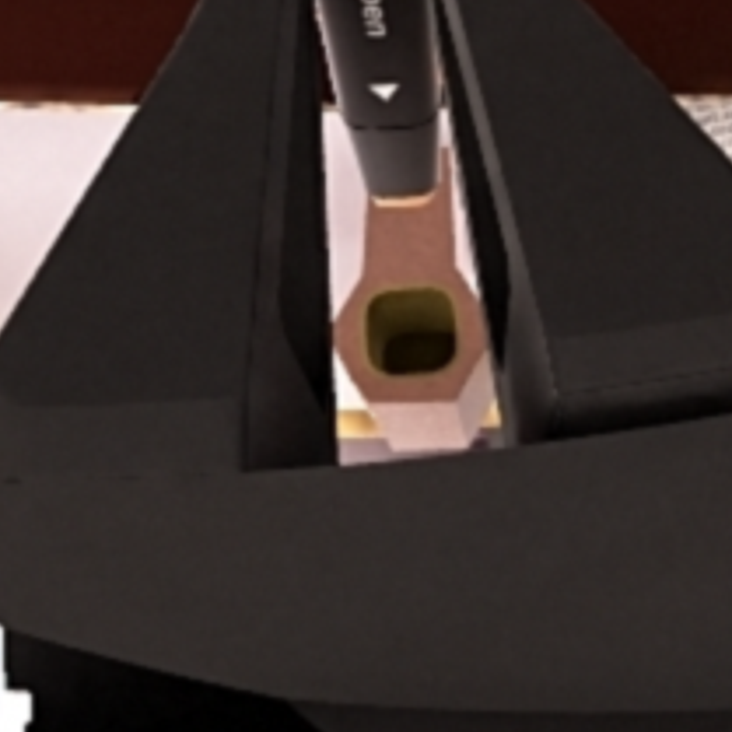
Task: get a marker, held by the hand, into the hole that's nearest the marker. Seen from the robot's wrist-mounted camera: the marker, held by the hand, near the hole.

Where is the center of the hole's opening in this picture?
x=410, y=330

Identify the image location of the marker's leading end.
x=402, y=178

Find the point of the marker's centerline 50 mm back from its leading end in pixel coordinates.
x=376, y=3

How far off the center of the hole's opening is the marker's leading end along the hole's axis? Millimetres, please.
Can't tell exactly at this size: probably 71 to 102 mm. A closer look would help.

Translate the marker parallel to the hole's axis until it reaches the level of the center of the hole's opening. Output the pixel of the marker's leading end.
x=441, y=335

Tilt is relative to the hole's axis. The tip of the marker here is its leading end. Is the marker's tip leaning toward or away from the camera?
It's leaning toward the camera.

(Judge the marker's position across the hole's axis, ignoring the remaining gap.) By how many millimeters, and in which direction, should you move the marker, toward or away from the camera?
3 mm away from the camera

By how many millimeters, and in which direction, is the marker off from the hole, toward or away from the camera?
3 mm toward the camera
